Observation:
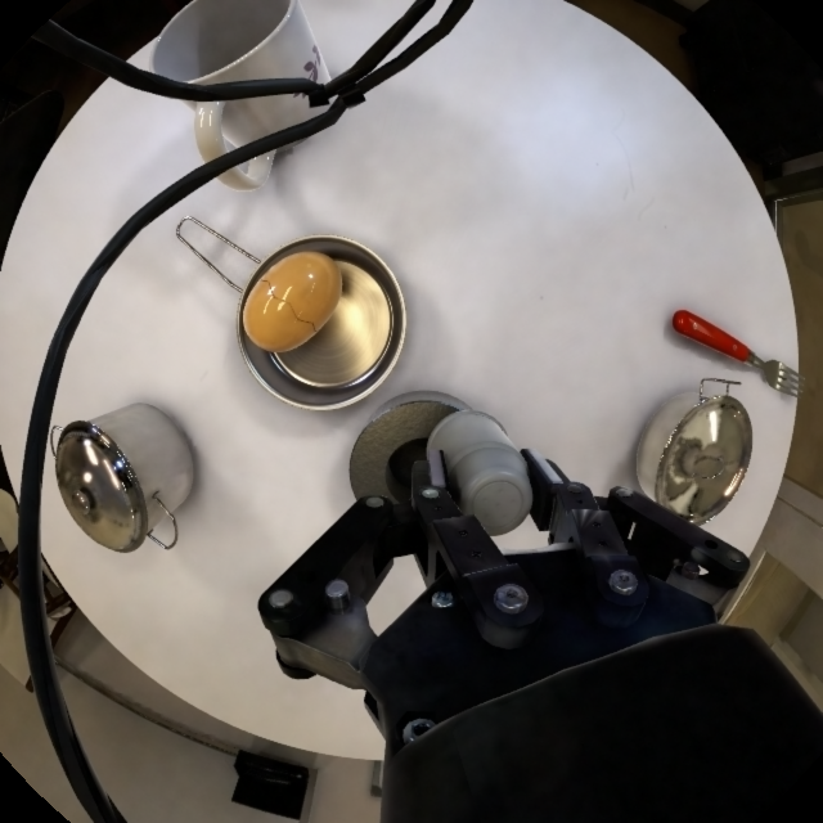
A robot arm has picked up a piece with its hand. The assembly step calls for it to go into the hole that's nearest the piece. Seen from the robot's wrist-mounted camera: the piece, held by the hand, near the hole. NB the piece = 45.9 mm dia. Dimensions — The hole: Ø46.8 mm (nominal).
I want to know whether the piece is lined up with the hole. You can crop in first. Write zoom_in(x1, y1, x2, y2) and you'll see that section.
zoom_in(280, 320, 580, 620)
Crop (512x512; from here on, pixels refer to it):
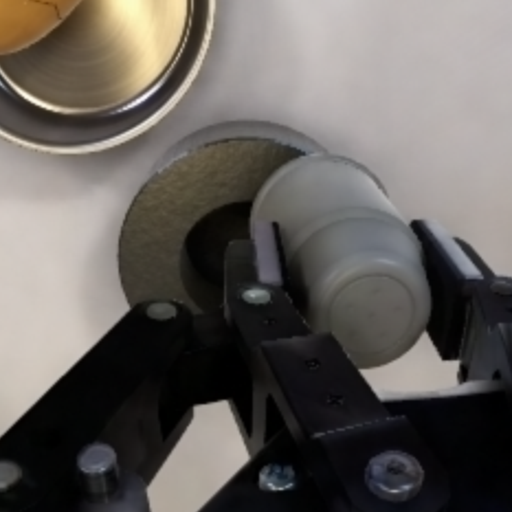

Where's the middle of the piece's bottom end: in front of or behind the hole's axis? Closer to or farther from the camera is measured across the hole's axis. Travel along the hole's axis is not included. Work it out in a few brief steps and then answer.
Leading end at [320, 222], hole at [247, 266]
Gap along the axis ≈ 6.4 mm
Pushed straight in, it lands at [318, 215]
Its miss has a component of 36.2 px toward the viewer
Scale that way ≈ 2.75 px/mm
Offset = 36.2 / 2.75 = 13.2 mm
=> In front

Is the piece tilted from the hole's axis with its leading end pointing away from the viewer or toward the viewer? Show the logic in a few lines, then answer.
If it were straight, the piece would be seen about 22° from end-on
It's seen about 19° from end-on
Its tail end leans 22 - 19 = 3° toward the viewer, so its leading end points away from the viewer
=> Away

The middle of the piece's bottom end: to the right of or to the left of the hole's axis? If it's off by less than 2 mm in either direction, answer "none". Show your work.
Leading end at [320, 222], hole at [247, 266]
Gap along the axis ≈ 6.4 mm
Pushed straight in, it lands at [318, 215]
Its miss has a component of 78.8 px to the right
Scale that way ≈ 2.99 px/mm
Offset = 78.8 / 2.99 = 26.4 mm
=> Right

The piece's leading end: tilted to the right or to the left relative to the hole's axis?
Left

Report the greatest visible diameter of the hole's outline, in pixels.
137 px

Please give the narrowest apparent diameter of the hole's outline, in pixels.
124 px

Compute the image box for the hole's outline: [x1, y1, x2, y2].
[179, 200, 316, 325]

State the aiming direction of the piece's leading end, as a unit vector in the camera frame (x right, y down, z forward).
[-0.01, -0.18, 0.98]

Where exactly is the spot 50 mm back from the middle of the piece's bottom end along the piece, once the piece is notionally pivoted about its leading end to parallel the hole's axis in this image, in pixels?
[346, 291]
